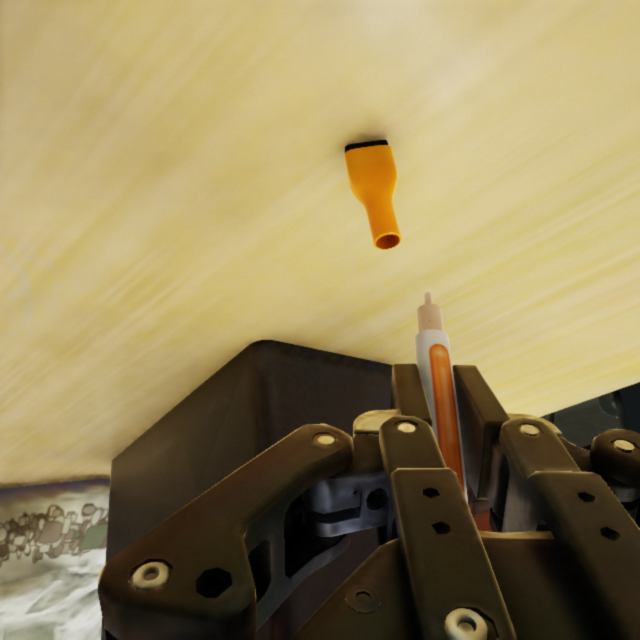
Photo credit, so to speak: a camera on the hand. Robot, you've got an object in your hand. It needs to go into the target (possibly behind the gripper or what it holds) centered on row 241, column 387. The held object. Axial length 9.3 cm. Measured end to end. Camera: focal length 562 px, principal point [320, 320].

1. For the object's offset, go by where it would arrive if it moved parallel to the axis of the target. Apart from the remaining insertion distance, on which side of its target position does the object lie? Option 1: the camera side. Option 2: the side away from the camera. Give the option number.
1
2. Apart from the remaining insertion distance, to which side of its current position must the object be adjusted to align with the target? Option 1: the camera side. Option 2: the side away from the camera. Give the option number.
2
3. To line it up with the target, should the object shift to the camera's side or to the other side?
the other side
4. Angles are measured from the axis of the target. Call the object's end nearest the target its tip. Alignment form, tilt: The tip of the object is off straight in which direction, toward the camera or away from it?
The tip is off straight by 9° away from the camera.
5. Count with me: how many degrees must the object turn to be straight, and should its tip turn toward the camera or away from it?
9 degrees, toward the camera.
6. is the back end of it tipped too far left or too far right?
left
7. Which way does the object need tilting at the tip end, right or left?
Left
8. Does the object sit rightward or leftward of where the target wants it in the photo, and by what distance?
Rightward, 8.8 mm
